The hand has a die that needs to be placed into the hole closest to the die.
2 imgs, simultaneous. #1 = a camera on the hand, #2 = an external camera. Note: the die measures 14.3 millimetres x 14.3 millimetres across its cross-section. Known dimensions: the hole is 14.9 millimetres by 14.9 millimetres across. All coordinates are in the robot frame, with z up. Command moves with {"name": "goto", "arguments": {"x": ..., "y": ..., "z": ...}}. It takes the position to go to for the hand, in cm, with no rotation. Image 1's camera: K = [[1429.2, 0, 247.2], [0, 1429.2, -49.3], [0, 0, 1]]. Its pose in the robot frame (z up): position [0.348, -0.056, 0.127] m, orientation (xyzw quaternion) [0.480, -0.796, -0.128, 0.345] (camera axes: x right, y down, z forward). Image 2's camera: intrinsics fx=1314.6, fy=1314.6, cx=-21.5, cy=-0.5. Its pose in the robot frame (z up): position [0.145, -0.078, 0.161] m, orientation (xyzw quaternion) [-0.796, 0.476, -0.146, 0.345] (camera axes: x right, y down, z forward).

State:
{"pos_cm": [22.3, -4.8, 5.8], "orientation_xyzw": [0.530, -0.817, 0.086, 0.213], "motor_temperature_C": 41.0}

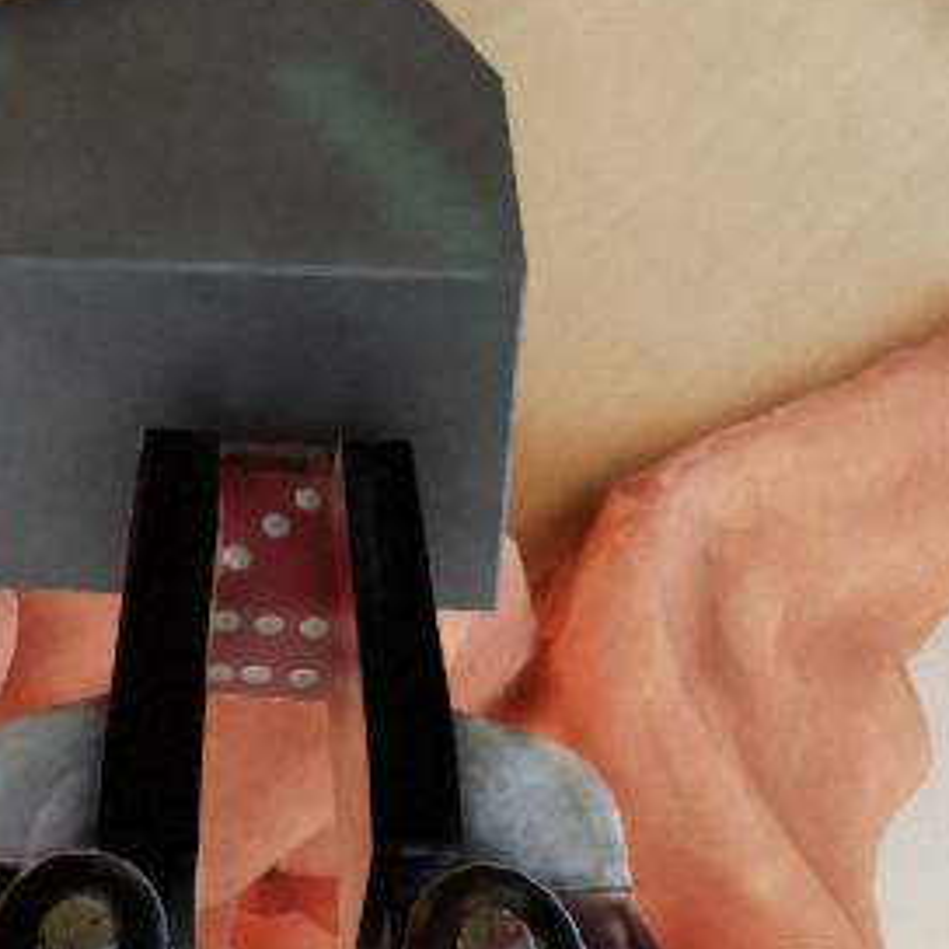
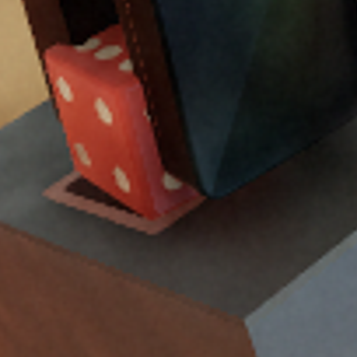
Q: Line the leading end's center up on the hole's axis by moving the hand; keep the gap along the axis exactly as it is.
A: {"name": "goto", "arguments": {"x": 22.4, "y": -4.6, "z": 5.7}}
